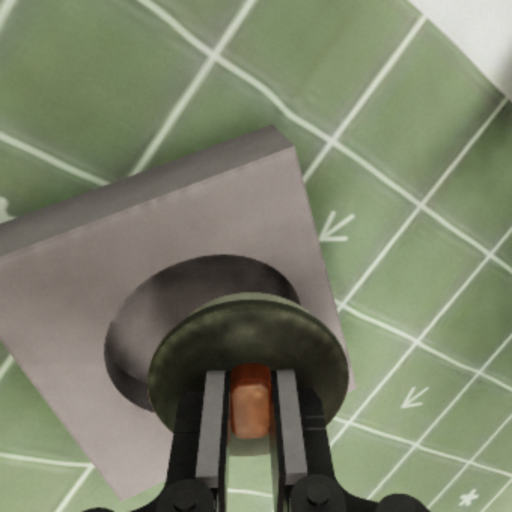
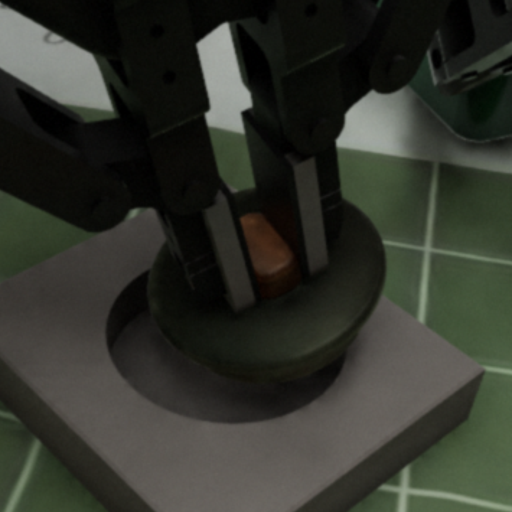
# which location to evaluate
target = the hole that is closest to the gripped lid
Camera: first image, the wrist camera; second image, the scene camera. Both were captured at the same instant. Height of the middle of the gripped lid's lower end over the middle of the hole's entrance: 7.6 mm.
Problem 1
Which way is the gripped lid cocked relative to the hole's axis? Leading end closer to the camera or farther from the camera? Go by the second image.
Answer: Farther

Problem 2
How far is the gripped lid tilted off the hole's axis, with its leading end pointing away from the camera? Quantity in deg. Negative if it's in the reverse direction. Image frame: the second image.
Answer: 8

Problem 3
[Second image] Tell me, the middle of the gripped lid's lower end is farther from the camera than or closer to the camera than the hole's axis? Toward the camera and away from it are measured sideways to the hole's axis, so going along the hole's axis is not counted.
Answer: Farther

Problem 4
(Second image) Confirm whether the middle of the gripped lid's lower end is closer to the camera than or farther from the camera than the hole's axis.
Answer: Farther

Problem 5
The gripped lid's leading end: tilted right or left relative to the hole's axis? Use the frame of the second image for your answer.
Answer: Right

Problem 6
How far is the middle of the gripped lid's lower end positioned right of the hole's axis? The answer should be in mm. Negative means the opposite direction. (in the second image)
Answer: 11.0

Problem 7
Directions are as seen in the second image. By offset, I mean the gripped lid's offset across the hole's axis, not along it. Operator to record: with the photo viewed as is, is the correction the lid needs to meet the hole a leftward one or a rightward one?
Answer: Leftward
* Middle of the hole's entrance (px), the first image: (209, 341)
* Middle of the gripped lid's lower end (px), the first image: (250, 356)
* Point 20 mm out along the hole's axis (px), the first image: (225, 383)
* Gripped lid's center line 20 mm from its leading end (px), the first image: (250, 402)
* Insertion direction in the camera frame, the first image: [-0.37, -0.47, 0.80]
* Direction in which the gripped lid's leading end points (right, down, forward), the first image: [-0.11, -0.49, 0.87]
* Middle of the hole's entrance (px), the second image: (227, 331)
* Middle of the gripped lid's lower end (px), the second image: (273, 306)
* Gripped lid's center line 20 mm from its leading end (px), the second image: (259, 252)
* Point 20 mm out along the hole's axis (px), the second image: (231, 272)
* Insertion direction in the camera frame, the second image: [-0.05, 0.65, 0.76]
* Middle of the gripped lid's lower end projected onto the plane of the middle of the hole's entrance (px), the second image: (270, 327)
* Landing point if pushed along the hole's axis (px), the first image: (243, 341)
